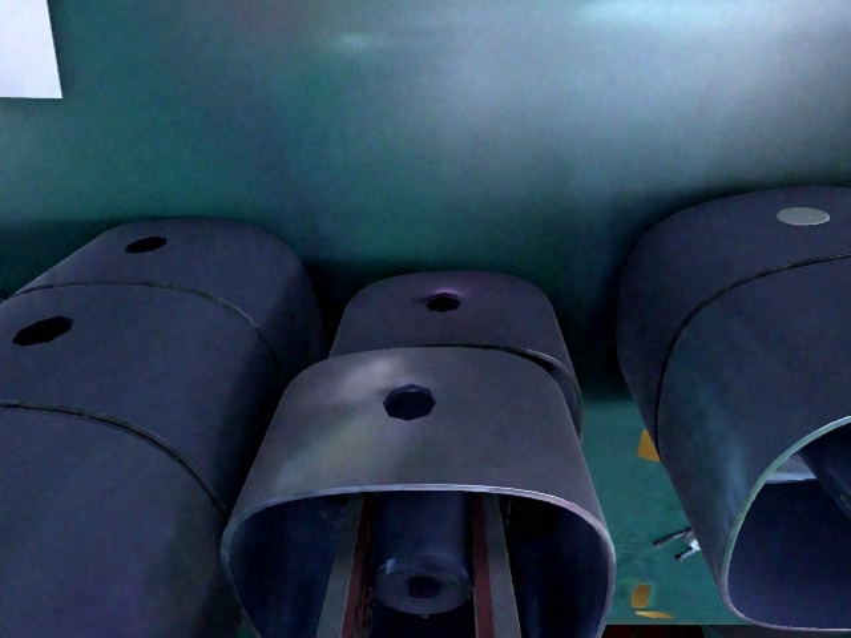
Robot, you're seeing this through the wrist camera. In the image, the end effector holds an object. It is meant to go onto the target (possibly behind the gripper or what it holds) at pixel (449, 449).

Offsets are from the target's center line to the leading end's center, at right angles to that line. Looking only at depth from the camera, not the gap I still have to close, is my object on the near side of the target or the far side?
It's on the near side.
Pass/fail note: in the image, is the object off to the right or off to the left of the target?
Off to the left
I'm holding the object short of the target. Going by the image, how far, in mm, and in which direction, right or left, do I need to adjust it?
7 mm, right
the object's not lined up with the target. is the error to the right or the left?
to the left
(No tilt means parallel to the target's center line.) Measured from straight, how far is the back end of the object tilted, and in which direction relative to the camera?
2°, toward the camera
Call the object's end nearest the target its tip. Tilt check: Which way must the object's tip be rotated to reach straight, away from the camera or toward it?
The tip must be rotated 2° toward the camera.
